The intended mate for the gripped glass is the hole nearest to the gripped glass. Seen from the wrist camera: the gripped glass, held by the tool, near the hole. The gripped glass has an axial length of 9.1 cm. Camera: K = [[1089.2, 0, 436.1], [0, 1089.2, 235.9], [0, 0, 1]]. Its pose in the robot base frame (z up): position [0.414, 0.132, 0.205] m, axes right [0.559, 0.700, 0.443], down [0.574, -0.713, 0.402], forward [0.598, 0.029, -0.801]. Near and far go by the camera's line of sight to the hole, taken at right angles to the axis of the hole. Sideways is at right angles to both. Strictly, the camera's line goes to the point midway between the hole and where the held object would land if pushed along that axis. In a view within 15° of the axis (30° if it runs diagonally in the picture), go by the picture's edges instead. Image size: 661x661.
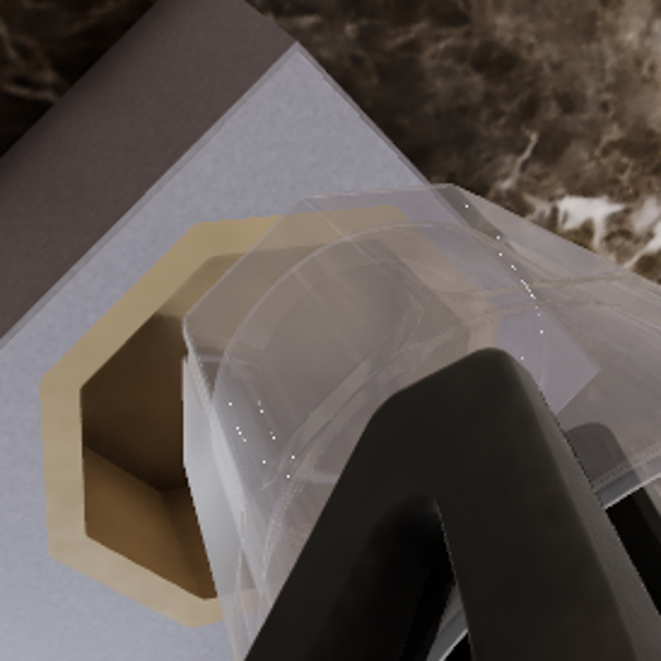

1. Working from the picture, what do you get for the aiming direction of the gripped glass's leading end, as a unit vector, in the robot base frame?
[0.06, -0.02, -1.00]
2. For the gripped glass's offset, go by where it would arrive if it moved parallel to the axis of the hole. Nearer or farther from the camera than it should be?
nearer
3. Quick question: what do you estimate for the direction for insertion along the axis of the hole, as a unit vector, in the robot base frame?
[0.00, 0.00, -1.00]
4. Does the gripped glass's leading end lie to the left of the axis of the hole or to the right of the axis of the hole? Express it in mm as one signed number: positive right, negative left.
+17
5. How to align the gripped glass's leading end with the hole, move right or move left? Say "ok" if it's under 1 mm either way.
Left
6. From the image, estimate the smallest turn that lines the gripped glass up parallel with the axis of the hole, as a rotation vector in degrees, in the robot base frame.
[1, 3, 0]
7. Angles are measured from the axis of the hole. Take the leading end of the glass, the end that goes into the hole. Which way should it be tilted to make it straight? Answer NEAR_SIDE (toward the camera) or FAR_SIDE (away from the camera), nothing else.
NEAR_SIDE
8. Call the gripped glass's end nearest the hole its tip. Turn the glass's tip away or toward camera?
toward
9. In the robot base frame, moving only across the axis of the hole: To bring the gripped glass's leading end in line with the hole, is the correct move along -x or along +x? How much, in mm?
2 mm +x
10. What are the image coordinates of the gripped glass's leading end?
[366, 361]
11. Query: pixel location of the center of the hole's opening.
[287, 426]
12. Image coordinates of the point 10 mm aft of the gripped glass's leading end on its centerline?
[389, 389]
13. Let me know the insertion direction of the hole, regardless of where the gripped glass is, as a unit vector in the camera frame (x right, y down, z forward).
[-0.44, -0.40, 0.80]
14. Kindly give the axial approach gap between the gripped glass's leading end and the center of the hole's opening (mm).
5
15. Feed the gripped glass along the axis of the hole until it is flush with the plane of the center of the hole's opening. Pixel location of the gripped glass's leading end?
[354, 347]
